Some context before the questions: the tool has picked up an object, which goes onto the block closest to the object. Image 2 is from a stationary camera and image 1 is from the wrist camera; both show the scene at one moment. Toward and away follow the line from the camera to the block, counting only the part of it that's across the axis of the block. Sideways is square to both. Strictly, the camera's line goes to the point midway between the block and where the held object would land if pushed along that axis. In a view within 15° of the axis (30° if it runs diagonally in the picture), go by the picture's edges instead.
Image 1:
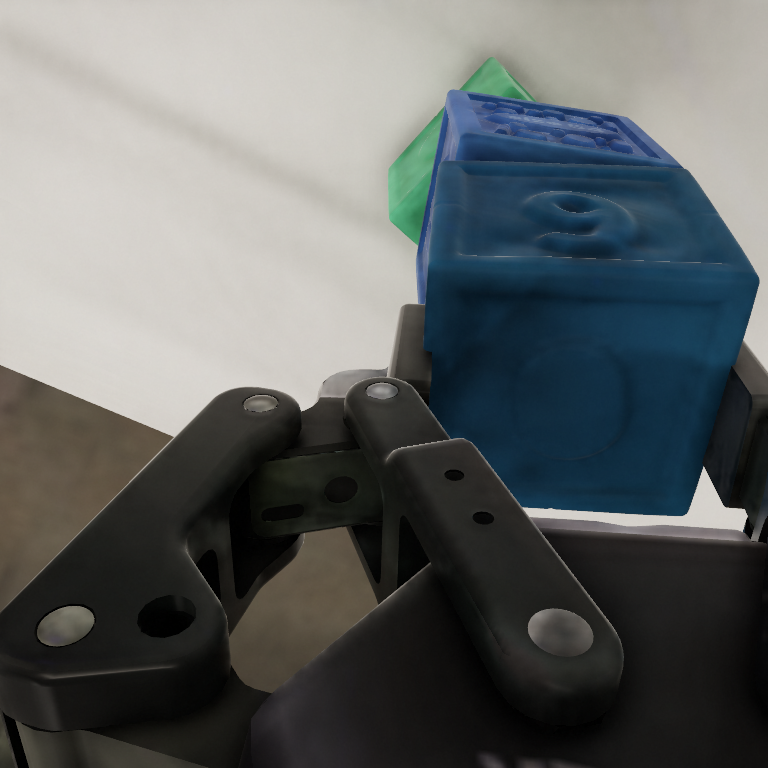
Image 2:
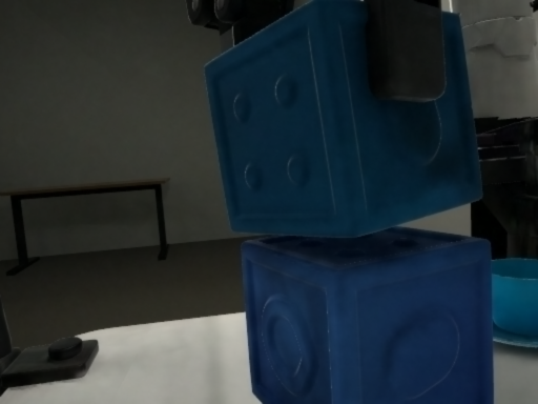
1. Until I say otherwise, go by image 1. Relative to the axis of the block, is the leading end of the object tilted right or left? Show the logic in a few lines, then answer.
Leading end at (547, 273)
50 mm back along its center line: (569, 391)
If it were straight, that would be at (591, 380)
The difference has a component of 24.6 px left
At about 5.51 px/mm, that's 24.6 / 5.51 = 4.5 mm
Its tail end leans asin(4.5 / 50) = 5° that way, so its leading end points right
Answer: right
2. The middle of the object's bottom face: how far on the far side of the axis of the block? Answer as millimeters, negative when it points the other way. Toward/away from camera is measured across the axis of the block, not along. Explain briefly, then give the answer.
Image 1: leading end at (547, 273), block at (546, 260)
Image 2: leading end at (351, 217), block at (355, 239)
Let g be the gap along the axis, d the offset away from image 1's camera, and s the offset to the right in image 1
s ≈ -0.9 mm
In image 1 it looks 2.9 mm out along the axis: 0.42 g + 0.91 d = 2.9
In image 2 it looks 6.5 mm out along the axis: 0.98 g - 0.18 d - 0.06 s = 6.5
Solving: g = 6.6 mm, d = 0.1 mm
Answer: 0.1
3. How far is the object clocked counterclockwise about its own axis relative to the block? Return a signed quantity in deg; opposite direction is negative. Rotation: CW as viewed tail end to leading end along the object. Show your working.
Across its leading end, its midline runs from (432, 267) to (664, 278)
Matched to the block, that would run from (434, 253) to (660, 293)
So it's rolled about 8° counterclockwise
Answer: 8
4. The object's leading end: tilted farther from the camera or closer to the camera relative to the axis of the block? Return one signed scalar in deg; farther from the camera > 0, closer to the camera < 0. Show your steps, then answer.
Leading end at (547, 273)
50 mm back along its center line: (569, 391)
If it were straight, that would be at (591, 380)
The difference has a component of 3.2 px farther from the camera
At about 4.49 px/mm, that's 3.2 / 4.49 = 0.7 mm
Its tail end leans asin(0.7 / 50) = 1° that way, so its leading end points closer to the camera
Answer: -1
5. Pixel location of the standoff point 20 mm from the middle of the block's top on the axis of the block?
(560, 294)
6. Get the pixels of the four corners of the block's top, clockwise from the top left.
(460, 132), (690, 169), (619, 369), (418, 340)
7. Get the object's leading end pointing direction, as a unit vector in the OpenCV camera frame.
[0.09, -0.56, 0.82]
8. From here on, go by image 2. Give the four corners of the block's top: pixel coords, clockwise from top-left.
(238, 240), (366, 220), (493, 237), (335, 272)
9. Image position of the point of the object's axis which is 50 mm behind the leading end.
(327, 51)
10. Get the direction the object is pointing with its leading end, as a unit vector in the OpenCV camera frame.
[0.16, 0.99, 0.07]
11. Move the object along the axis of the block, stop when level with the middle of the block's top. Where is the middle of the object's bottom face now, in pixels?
(352, 239)
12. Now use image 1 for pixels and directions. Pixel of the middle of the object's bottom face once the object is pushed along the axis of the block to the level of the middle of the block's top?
(543, 262)
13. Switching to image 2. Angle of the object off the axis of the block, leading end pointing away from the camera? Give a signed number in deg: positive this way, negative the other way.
-1
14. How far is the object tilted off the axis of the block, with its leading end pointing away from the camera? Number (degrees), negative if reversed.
-1
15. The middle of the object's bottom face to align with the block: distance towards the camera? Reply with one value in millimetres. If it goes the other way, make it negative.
0.1
